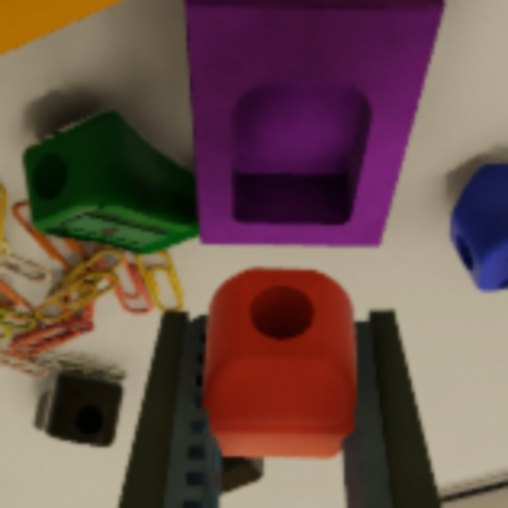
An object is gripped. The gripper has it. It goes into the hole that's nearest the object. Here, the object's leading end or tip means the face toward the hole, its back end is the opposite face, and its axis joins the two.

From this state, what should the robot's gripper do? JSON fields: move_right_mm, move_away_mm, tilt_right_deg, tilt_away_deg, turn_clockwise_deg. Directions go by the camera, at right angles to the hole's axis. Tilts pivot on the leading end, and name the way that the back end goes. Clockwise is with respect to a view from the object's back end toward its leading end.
{"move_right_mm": 3.1, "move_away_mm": 1.9, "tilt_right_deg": 1, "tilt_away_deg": 7, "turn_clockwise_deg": 2}
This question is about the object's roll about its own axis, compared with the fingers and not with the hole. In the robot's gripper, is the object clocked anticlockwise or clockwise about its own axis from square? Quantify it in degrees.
1.3 degrees clockwise
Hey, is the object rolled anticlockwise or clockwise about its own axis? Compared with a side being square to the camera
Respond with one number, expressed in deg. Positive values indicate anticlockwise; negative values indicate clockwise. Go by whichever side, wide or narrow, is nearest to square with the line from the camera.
-0.6
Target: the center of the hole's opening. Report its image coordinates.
x=297, y=160
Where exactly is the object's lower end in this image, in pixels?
x=279, y=342
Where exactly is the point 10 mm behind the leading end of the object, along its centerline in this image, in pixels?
x=278, y=403
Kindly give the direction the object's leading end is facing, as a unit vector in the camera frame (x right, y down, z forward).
[0.02, -0.84, 0.54]
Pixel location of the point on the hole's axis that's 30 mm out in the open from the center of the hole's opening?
x=301, y=326
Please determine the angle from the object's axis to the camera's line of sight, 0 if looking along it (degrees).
57.2
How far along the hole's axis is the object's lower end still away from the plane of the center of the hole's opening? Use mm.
33 mm
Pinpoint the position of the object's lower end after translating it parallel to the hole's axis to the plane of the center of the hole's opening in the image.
x=277, y=154
